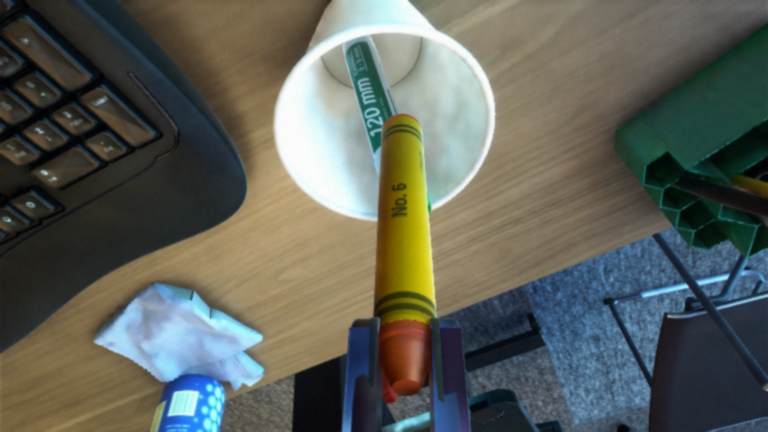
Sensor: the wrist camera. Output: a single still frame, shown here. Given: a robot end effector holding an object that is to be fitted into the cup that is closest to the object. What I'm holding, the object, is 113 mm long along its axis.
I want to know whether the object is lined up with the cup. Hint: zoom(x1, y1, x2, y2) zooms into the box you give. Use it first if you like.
zoom(170, 0, 550, 380)
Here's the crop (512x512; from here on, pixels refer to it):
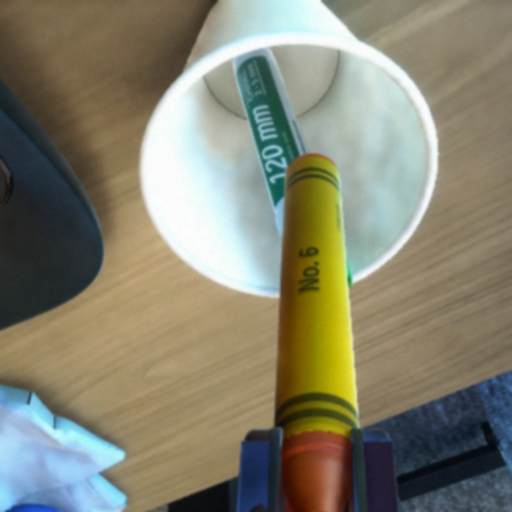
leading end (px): [311, 176]
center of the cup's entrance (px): [292, 182]
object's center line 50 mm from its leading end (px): [313, 283]
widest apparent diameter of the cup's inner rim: 276 px
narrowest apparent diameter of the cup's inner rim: 242 px
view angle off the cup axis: 30°
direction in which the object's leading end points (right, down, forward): [0.02, -0.63, 0.77]
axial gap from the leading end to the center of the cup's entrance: 2.8 mm
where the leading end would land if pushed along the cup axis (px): [311, 171]
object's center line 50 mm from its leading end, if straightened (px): [333, 281]
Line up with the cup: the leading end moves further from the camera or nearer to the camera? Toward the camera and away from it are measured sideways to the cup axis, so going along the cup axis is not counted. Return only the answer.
further
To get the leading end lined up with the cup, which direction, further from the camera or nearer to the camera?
further
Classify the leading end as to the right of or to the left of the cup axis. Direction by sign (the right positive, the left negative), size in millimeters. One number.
+6.0
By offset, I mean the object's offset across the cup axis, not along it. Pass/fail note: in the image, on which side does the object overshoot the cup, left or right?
Right
